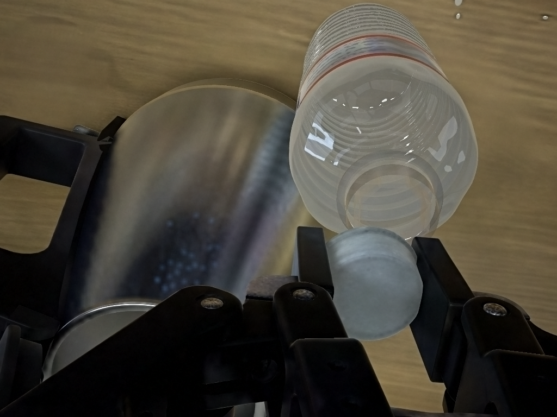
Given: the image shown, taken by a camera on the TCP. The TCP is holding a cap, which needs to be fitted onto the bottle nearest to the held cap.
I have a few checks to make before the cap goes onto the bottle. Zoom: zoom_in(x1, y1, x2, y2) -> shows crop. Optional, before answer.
zoom_in(240, 170, 440, 370)
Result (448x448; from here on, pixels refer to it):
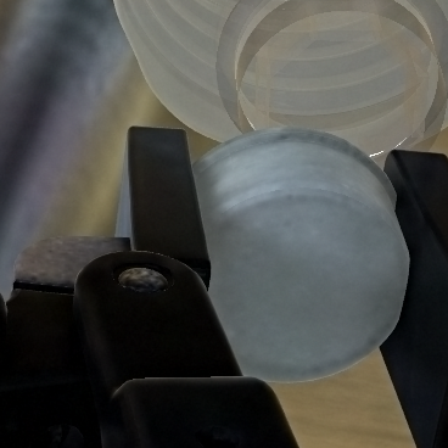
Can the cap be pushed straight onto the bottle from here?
Not yet. Swing the cap's tail end 5° to the left, pivoting on its leading end. Shift the cap 9.2 mm to the right and 10.3 mm toward the viewer. Then push it straight on.
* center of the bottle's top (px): (341, 106)
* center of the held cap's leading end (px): (279, 234)
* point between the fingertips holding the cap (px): (273, 210)
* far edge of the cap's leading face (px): (294, 333)
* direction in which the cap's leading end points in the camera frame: [-0.01, -0.42, 0.91]
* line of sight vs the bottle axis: 27°
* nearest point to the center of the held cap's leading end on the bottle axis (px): (349, 150)
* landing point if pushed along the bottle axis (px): (276, 187)
